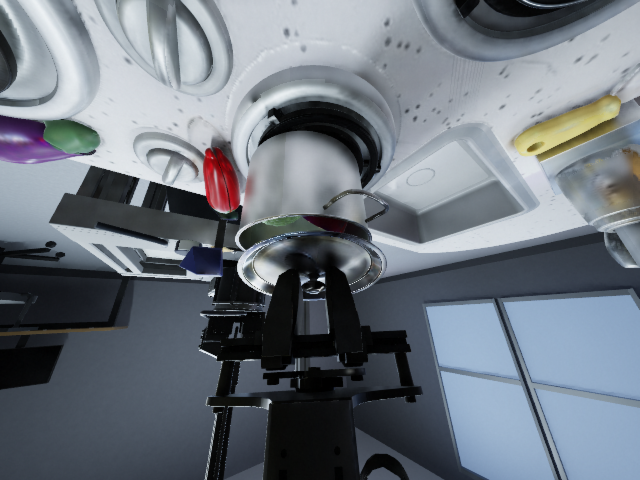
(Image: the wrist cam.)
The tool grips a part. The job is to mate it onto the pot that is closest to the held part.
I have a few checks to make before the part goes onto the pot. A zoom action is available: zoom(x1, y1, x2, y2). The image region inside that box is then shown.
zoom(170, 150, 420, 400)
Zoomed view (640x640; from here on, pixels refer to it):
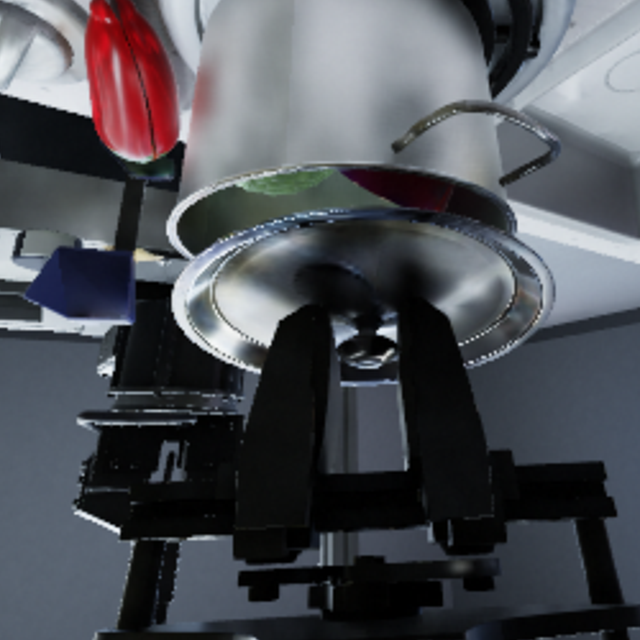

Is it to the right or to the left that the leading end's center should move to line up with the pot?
Left

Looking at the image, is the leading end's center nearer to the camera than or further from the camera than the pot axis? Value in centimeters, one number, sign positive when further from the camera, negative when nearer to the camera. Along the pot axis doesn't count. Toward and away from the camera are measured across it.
0.17

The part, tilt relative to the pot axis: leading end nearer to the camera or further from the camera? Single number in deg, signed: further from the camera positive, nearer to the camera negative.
14

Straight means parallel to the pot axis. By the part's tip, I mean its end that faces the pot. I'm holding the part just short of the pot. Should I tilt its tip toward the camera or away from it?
Toward the camera.

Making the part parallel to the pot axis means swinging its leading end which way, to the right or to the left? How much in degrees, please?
0 degrees

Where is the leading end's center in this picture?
x=366, y=304

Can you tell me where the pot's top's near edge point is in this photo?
x=341, y=164

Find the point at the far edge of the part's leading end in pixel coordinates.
x=365, y=362

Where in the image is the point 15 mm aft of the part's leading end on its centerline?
x=367, y=357

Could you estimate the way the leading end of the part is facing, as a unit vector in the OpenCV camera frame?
[-0.04, -0.81, 0.59]

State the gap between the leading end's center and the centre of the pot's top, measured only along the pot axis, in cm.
1.58 cm

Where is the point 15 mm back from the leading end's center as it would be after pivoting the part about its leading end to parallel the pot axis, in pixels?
x=367, y=361

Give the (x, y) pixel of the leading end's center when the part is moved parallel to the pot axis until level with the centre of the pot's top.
x=365, y=249
